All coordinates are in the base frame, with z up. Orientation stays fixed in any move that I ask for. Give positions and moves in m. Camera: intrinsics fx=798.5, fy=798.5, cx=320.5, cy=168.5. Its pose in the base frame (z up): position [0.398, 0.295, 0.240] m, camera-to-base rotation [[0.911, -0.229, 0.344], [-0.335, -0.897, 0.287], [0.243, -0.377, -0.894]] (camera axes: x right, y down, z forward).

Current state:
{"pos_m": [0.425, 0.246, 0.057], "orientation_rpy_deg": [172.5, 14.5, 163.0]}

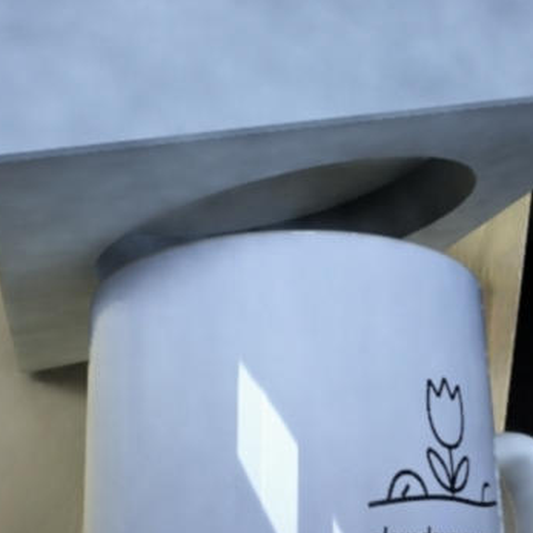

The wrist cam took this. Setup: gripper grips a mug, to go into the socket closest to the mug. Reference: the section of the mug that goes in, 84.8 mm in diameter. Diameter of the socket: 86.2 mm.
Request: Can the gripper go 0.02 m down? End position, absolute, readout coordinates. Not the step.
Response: [0.425, 0.246, 0.037]

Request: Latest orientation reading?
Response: [172.5, 14.5, 163.0]
